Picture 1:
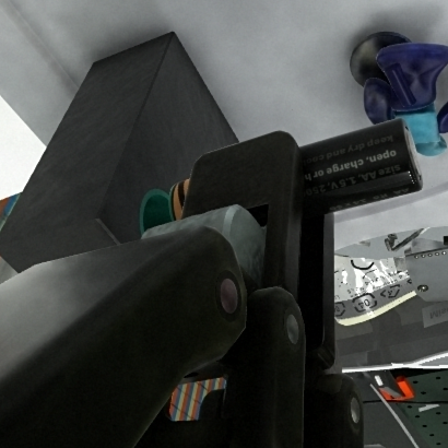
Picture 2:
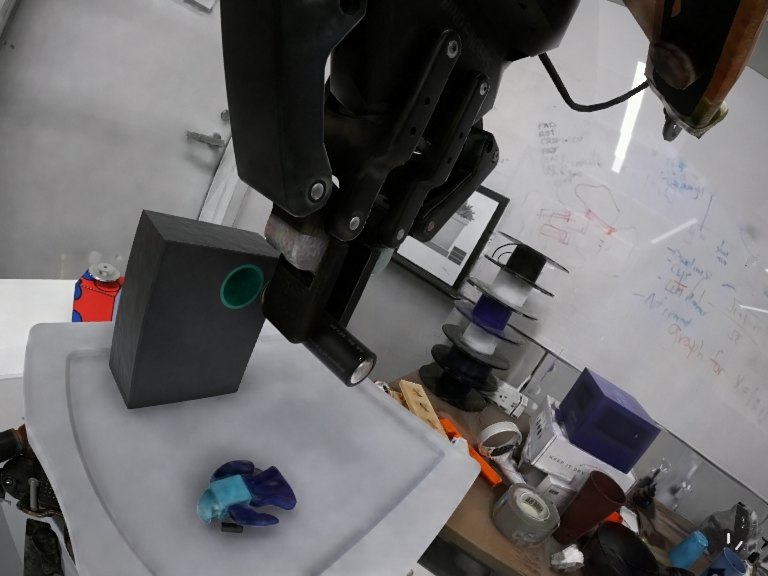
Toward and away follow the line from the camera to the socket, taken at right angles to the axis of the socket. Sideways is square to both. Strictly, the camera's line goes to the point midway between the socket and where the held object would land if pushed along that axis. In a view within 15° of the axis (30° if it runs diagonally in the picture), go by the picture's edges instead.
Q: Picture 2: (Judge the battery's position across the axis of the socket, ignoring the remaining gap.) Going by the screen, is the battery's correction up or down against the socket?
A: The correction is down on the screen.
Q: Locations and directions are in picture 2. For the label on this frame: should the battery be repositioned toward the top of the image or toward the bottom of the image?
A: Bottom
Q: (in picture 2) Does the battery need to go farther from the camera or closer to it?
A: Closer to the camera, by 4.0 mm.
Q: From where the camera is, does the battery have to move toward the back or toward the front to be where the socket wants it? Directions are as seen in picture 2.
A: front
